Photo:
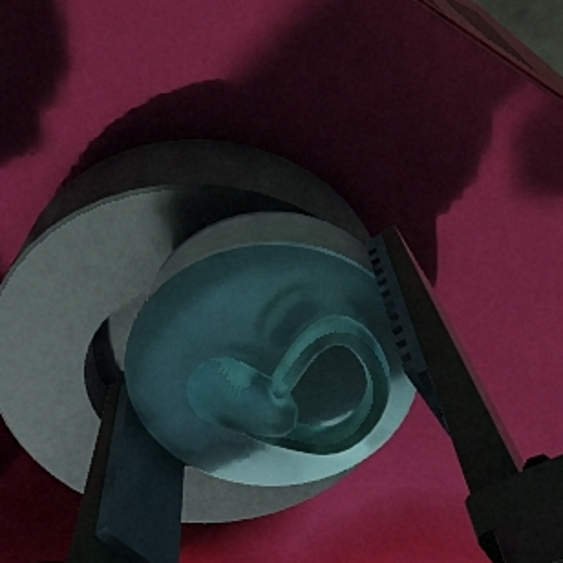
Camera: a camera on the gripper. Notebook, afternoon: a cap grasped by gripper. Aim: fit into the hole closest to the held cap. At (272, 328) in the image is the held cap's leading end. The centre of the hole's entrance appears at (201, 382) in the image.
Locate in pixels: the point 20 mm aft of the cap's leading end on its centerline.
(272, 373)

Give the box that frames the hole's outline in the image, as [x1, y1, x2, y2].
[83, 282, 315, 466]

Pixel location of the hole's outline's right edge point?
(315, 382)

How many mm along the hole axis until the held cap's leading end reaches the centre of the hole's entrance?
13.2 mm

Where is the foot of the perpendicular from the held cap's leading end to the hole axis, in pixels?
(199, 411)

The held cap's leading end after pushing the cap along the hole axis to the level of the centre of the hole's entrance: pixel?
(270, 301)

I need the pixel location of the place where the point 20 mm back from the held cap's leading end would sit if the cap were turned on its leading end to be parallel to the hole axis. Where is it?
(276, 375)

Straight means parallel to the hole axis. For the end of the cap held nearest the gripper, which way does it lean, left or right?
left

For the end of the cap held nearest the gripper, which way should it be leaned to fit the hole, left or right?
right

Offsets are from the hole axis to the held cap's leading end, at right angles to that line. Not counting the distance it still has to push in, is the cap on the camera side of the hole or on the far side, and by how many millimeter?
On the camera side, 27.2 mm.

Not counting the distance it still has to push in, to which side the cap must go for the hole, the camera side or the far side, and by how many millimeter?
To the far side, 27.2 mm.

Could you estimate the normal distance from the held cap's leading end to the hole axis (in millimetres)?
33.3
